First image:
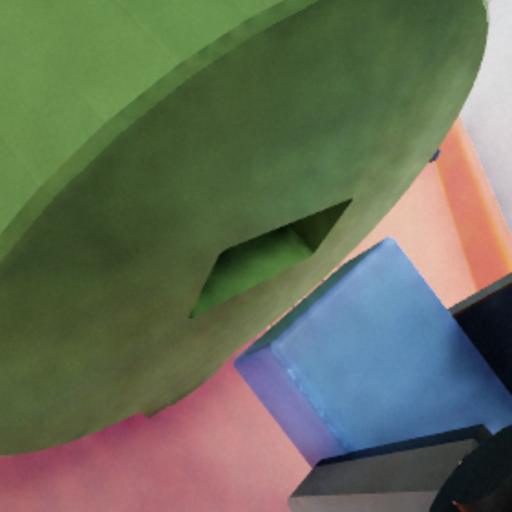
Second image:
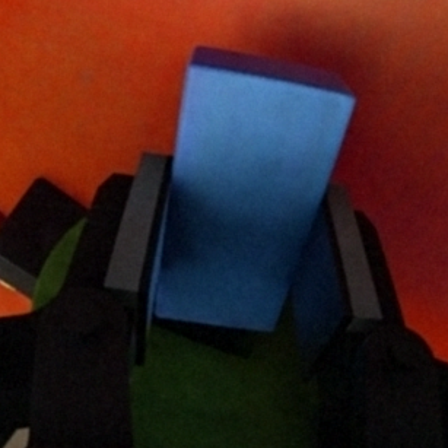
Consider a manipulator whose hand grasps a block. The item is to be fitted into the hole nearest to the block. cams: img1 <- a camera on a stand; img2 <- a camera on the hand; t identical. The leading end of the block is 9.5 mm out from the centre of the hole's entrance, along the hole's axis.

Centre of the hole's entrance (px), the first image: (277, 254)
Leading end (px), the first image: (313, 294)
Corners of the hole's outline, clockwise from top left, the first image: (221, 250), (355, 196), (312, 256), (184, 322)
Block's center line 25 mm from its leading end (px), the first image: (411, 422)
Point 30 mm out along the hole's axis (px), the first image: (404, 398)
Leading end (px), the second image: (214, 305)
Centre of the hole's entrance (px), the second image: (202, 313)
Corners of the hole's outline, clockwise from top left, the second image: (159, 269), (263, 308), (249, 360), (137, 318)
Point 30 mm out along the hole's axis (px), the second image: (230, 250)
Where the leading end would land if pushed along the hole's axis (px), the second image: (206, 322)
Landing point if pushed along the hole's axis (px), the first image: (274, 250)
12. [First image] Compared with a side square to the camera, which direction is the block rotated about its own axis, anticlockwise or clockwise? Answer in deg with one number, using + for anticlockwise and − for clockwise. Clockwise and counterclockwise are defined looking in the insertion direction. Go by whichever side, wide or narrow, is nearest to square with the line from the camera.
-34
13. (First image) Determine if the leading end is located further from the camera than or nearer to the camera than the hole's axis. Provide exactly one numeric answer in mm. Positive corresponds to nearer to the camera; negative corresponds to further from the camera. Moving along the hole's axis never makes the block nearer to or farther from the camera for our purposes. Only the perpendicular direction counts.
2.7
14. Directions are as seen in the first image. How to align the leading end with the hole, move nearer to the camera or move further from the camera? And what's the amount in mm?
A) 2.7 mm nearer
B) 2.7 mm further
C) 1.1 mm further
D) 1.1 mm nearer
B
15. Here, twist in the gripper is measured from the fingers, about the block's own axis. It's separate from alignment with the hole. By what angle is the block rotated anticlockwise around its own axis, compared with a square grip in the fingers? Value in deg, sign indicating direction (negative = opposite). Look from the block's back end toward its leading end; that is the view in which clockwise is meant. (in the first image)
-2
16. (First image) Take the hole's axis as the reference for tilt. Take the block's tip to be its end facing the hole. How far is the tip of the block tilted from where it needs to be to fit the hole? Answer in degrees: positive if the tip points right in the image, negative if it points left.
+4°
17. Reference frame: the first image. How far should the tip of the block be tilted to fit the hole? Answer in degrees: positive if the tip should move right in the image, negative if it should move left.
-4°
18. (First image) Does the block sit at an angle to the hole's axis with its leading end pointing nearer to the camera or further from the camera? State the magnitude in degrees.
Nearer, 15 deg
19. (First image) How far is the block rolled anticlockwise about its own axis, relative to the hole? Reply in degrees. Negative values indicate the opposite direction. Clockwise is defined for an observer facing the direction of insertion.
11
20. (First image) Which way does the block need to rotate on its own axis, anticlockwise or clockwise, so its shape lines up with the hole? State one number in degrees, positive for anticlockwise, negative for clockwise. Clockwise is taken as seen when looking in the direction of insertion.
-11
